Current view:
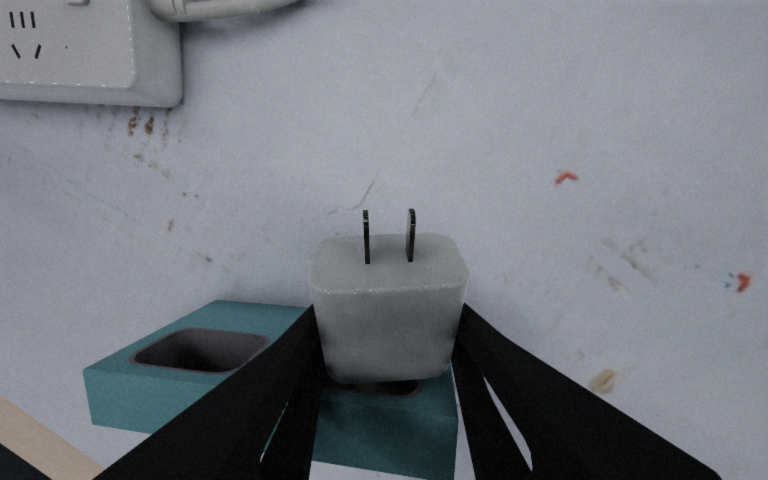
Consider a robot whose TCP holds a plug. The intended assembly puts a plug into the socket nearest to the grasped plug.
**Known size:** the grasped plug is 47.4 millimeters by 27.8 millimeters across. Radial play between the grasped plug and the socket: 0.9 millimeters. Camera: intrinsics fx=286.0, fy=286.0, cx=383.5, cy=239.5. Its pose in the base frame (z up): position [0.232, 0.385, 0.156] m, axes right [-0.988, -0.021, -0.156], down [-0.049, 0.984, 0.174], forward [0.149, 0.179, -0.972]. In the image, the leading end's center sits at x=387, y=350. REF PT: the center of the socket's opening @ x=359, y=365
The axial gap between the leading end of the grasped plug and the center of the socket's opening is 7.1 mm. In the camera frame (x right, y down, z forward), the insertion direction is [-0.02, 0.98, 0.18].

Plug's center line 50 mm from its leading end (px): x=388, y=253
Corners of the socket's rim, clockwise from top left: x=316, y=341, x=420, y=351, x=418, y=398, x=286, y=381
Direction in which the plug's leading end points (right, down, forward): [0.00, 0.82, 0.57]
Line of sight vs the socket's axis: 56°
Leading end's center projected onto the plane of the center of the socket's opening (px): x=386, y=366
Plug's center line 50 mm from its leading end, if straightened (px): x=390, y=229
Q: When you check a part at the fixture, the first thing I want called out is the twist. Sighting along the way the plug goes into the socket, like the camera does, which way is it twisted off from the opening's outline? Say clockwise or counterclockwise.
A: counterclockwise
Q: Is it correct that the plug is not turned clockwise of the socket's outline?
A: Yes
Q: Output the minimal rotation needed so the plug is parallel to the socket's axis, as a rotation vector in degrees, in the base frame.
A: [24, 0, 3]
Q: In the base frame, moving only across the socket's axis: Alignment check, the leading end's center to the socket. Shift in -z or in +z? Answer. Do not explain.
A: +z
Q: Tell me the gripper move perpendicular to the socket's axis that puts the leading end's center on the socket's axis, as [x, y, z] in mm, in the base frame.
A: [11.2, 0.0, 1.3]
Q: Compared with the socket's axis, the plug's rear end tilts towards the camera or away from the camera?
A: Towards
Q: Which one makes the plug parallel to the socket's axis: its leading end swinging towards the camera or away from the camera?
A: Towards
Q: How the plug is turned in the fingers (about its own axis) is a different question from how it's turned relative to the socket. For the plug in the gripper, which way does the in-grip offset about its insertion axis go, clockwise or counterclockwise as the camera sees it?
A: counterclockwise
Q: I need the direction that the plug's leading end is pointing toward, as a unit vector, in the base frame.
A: [0.05, 0.91, -0.41]
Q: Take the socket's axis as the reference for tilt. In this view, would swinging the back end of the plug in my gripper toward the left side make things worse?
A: Yes
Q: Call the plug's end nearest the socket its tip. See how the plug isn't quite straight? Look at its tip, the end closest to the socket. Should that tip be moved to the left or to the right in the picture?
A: Left
